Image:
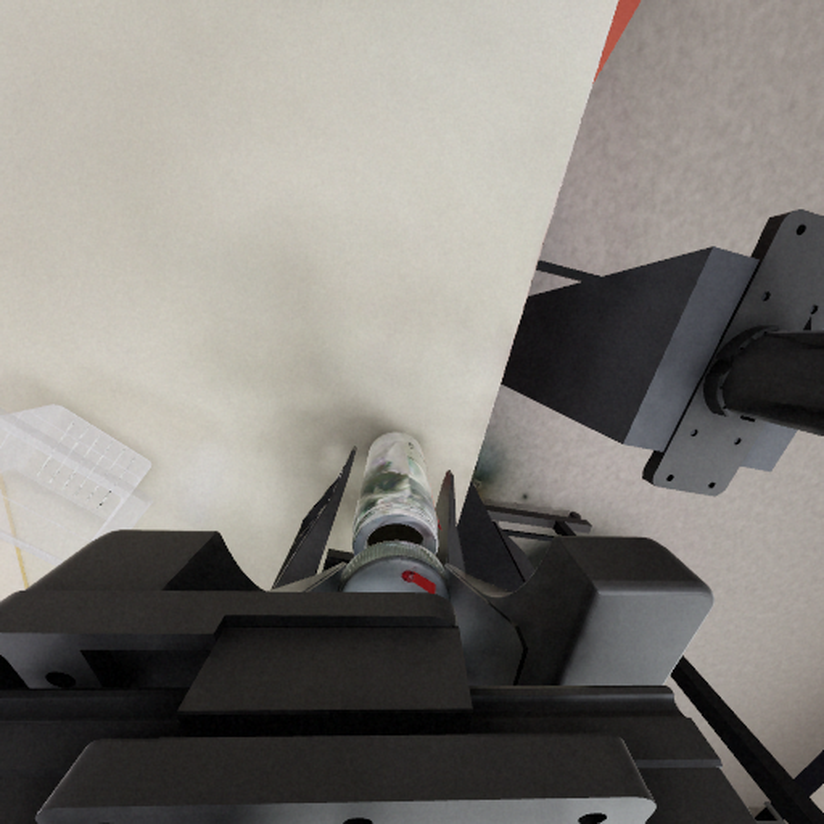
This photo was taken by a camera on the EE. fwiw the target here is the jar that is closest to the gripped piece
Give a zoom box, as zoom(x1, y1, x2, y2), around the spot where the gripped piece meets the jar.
zoom(270, 450, 490, 670)
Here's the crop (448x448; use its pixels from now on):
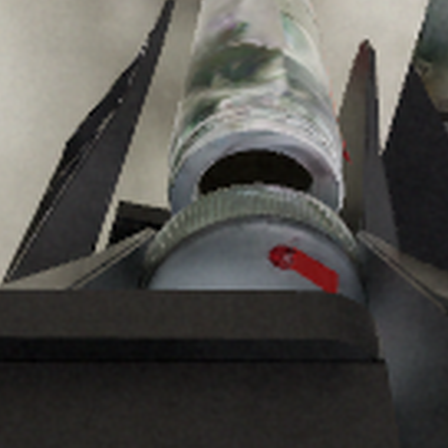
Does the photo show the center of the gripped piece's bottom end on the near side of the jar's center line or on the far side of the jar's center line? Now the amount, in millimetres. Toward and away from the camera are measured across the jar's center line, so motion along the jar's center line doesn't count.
Far side, 9 mm
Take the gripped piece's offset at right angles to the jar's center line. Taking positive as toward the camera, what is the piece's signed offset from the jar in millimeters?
-9 mm
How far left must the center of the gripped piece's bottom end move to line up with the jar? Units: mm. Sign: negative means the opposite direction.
-1
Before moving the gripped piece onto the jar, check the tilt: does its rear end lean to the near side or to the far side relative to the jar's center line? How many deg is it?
Near side, 7°
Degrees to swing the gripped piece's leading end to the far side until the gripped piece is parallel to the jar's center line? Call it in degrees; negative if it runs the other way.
-7
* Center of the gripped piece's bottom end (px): (253, 281)
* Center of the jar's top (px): (255, 202)
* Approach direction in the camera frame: [-0.06, -0.29, 0.96]
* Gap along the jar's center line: 15 mm
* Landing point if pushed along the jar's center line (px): (253, 229)
